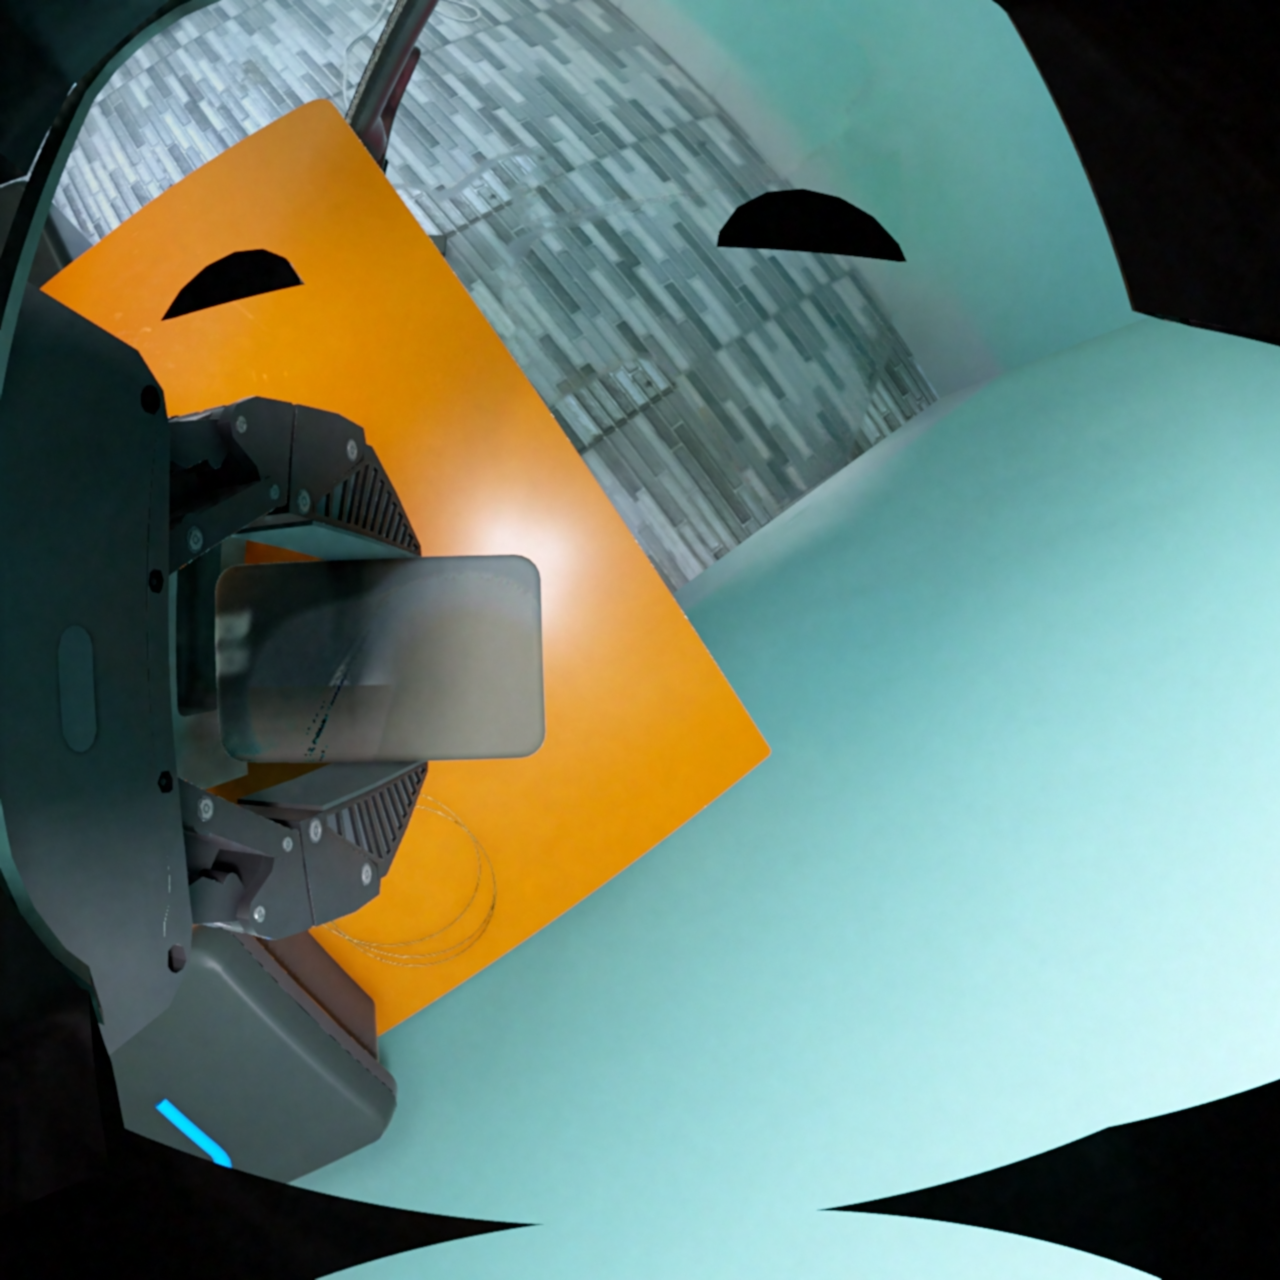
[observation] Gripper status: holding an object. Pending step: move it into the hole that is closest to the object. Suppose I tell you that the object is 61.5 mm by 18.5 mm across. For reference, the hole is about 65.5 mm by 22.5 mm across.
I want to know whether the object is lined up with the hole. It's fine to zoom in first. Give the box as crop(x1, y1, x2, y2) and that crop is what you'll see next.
crop(40, 370, 560, 890)
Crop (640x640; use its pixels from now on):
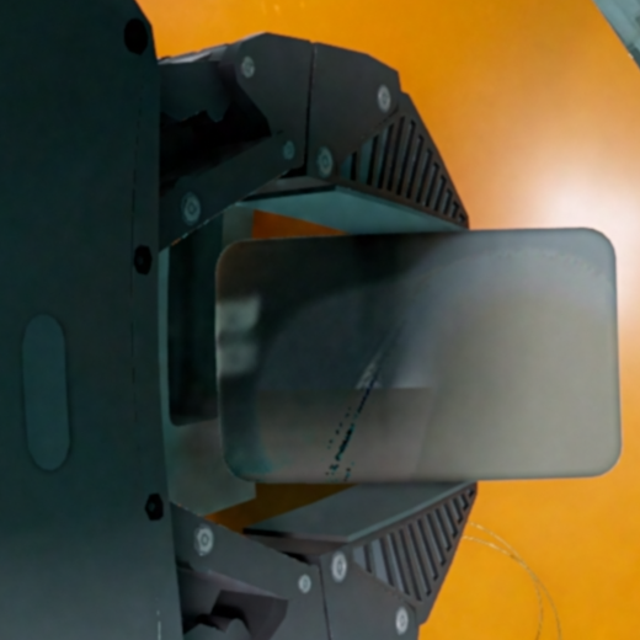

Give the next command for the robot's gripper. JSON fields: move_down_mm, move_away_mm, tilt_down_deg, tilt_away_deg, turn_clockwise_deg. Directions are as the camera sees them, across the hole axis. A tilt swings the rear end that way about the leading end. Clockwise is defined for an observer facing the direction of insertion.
{"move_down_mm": -15.3, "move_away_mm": -0.1, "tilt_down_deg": 4, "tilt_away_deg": -15, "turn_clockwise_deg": -3}
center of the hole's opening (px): (194,302)
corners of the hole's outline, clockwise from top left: (173,175), (225,185), (221,417), (169,428)
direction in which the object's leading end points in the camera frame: [-0.98, 0.03, -0.19]
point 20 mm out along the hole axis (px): (248,303)
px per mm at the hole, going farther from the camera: 2.4
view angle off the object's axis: 64 deg
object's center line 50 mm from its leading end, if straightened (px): (384,371)
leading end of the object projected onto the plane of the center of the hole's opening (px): (192,359)
